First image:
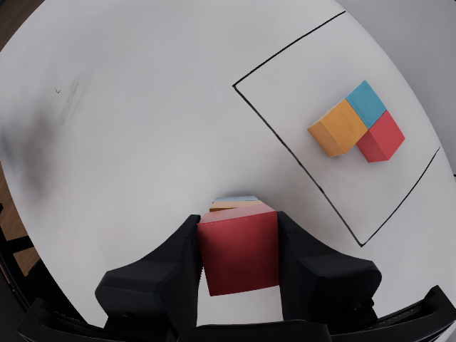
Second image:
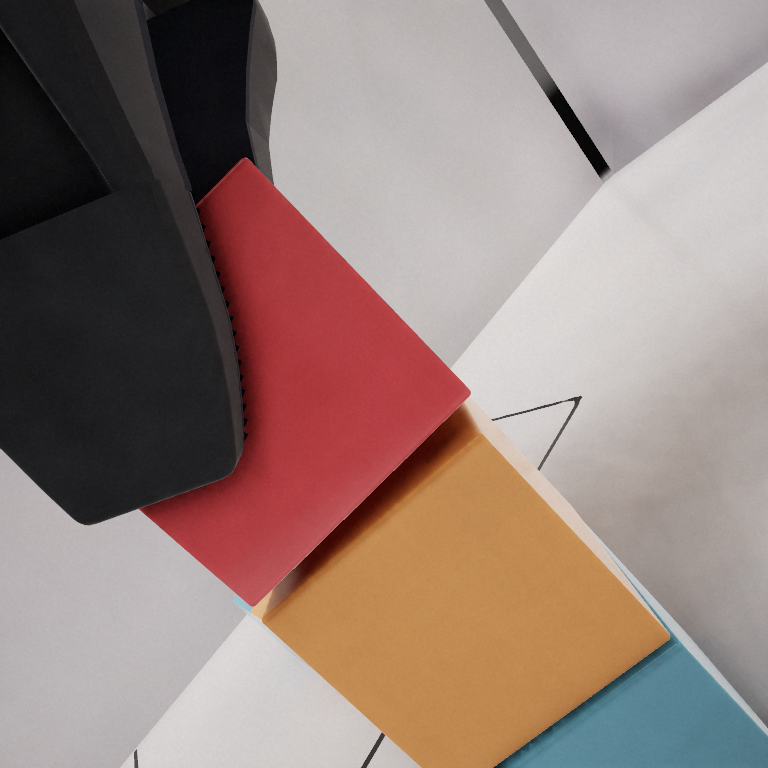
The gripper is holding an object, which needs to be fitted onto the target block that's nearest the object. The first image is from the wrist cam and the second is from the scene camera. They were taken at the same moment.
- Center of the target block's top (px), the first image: (239, 236)
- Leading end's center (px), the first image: (239, 237)
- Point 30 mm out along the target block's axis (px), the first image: (241, 250)
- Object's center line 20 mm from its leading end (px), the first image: (240, 245)
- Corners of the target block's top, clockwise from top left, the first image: (208, 207), (268, 205), (268, 261), (211, 263)
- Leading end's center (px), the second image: (357, 462)
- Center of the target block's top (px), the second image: (369, 473)
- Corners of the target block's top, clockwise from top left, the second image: (304, 497), (446, 370), (481, 431), (256, 625)
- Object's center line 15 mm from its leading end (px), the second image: (292, 399)
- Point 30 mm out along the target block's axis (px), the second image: (240, 343)
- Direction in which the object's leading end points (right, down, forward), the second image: [0.70, 0.70, 0.14]
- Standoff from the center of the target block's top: 2.9 mm
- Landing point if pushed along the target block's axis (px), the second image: (369, 474)
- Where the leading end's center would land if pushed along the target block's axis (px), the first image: (239, 235)

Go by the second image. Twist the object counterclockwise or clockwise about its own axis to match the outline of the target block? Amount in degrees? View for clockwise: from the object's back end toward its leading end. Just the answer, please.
8° clockwise

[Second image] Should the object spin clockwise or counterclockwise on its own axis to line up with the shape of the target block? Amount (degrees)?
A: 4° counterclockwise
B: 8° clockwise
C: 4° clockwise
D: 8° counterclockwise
B

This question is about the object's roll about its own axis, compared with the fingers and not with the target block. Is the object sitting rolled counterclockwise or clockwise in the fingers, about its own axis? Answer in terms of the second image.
Counterclockwise

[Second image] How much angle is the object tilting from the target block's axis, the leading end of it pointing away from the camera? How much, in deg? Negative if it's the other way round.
-1

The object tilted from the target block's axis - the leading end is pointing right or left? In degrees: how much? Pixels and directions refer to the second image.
1° right

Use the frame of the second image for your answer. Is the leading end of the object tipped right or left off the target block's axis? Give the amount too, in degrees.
1° right

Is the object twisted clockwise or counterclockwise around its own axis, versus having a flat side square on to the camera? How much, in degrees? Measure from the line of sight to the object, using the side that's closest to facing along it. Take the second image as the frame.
10° clockwise
